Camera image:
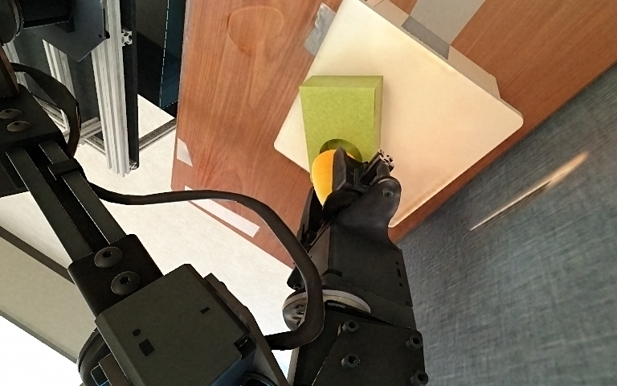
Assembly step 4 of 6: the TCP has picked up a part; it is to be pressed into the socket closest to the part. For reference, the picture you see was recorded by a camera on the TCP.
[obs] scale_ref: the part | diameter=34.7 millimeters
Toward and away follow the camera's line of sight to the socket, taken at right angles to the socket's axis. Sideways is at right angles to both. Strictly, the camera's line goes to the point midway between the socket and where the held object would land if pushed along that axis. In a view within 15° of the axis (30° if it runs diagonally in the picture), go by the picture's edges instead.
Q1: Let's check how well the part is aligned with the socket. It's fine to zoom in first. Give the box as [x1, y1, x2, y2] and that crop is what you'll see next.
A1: [290, 120, 390, 220]
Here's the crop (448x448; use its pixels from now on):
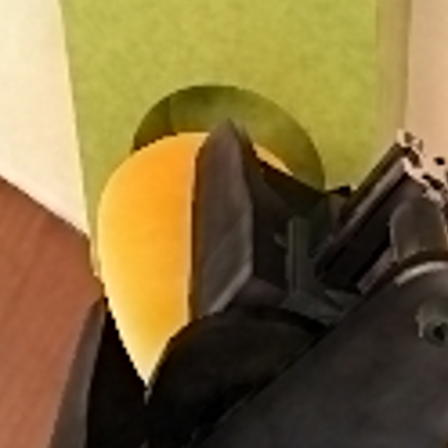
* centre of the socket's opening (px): [225, 175]
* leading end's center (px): [201, 219]
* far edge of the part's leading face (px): [161, 294]
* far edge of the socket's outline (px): [185, 242]
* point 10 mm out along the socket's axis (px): [208, 204]
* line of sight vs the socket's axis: 35.8 deg
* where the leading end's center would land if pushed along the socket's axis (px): [229, 174]
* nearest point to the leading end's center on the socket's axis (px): [198, 220]
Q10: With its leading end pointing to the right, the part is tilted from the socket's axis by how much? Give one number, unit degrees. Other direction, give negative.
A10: -16.0
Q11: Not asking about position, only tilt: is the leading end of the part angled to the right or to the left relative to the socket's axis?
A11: left
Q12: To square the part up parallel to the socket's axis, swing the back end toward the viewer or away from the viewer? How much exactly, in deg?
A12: away, 8.0 deg
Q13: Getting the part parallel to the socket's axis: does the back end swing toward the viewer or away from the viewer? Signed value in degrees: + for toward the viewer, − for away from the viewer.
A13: -8.0
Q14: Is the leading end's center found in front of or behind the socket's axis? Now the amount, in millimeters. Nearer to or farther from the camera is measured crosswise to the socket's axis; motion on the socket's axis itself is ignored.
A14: in front, 0.5 mm
